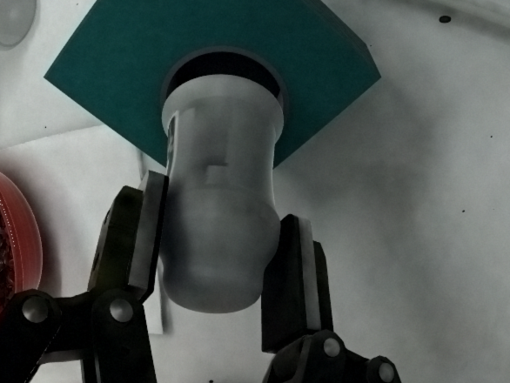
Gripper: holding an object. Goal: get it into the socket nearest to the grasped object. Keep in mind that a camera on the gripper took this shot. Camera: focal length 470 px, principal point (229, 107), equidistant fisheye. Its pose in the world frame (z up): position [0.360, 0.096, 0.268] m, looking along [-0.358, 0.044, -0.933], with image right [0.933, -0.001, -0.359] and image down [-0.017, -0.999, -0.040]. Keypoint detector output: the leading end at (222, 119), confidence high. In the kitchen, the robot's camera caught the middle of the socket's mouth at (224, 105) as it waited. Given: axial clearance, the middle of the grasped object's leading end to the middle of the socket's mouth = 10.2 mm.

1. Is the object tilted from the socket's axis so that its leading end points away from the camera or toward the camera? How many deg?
Toward, 13 deg
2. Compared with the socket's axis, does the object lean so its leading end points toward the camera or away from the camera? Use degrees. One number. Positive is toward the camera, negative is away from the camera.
13
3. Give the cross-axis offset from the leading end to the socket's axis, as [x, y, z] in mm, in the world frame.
[-0.3, -0.1, 0.0]
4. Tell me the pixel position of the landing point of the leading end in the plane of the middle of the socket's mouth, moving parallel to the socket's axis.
(224, 105)
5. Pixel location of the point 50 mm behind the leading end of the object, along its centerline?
(215, 238)
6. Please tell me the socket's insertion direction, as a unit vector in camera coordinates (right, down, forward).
[0.07, -0.50, 0.86]
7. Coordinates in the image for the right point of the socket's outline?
(282, 115)
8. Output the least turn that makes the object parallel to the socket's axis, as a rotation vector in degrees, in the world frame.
[-14, -1, 3]
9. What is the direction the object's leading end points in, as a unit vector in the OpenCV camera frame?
[0.03, -0.70, 0.72]
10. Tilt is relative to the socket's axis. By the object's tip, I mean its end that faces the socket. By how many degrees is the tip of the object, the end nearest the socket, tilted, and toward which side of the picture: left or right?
4° to the left
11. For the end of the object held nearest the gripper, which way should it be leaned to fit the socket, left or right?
left
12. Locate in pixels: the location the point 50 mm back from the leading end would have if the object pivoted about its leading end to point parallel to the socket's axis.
(207, 212)
